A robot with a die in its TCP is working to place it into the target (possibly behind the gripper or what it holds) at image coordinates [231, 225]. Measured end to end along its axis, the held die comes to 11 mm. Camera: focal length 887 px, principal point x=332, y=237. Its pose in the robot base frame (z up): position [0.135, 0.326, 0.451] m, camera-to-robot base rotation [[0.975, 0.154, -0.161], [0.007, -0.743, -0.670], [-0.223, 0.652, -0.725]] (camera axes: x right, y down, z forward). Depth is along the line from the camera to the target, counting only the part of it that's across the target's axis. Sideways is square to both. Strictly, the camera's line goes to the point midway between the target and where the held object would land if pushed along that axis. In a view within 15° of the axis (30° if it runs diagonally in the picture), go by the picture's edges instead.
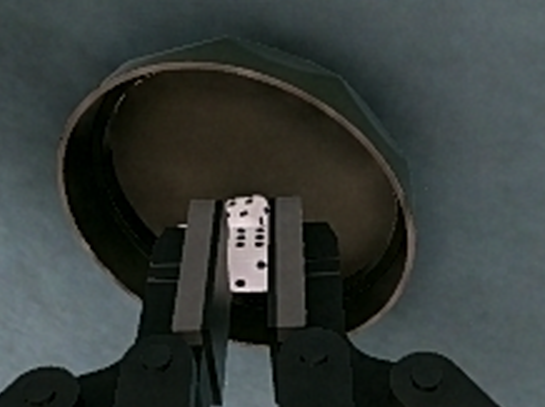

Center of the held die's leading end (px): x=252, y=243
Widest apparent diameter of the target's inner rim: 363 px
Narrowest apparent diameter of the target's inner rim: 255 px
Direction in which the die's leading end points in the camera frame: [-0.04, -0.57, 0.82]
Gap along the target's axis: 5.1 mm
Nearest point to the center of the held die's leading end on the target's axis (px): x=224, y=239
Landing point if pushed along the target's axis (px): x=259, y=228
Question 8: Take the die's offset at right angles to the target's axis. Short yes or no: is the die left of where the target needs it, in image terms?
No
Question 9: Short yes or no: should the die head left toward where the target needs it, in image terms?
Yes
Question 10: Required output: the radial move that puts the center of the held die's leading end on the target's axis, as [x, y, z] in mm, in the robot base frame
[-6.5, -0.2, 0.0]
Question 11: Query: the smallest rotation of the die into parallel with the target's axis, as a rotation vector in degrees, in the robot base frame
[7, -15, 0]
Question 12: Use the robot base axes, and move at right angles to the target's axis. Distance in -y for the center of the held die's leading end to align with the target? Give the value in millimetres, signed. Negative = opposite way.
0.2
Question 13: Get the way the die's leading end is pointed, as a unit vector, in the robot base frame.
[-0.26, -0.13, -0.96]
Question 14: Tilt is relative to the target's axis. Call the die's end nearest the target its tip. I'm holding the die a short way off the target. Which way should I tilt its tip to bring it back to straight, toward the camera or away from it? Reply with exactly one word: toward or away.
toward
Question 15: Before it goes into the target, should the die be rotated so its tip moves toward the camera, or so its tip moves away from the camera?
It should be rotated so its tip moves toward the camera.
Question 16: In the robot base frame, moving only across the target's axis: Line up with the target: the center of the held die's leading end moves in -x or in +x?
-x
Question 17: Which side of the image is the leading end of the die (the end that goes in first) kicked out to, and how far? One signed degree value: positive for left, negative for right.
11°
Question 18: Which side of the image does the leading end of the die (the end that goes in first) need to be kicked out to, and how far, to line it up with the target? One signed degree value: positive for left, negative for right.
-11°
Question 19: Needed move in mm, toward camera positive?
-2.5 mm
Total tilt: 17°
